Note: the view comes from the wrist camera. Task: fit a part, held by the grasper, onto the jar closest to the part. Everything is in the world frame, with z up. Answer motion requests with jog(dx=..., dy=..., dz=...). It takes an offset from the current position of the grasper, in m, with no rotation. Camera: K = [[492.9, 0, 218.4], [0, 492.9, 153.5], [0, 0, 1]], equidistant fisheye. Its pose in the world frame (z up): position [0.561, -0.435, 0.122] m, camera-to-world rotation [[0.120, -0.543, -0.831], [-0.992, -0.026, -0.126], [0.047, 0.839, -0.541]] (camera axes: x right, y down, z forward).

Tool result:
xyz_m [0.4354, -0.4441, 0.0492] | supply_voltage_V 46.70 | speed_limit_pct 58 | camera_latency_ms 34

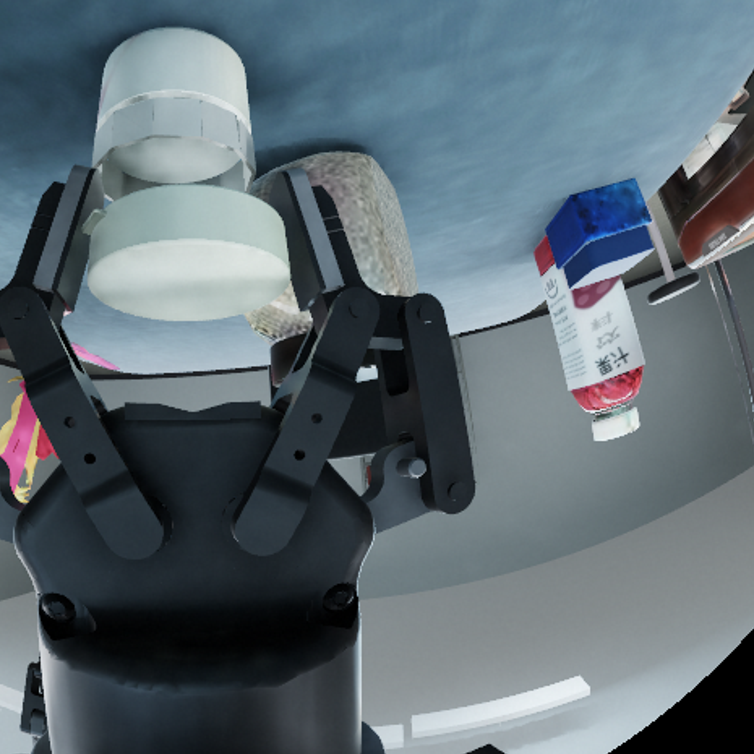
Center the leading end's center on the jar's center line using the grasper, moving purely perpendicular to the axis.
jog(dx=-0.0080, dy=0.0036, dz=0.0000)
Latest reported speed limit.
58%
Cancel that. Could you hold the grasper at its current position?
jog(dx=0.0000, dy=0.0000, dz=0.0000)
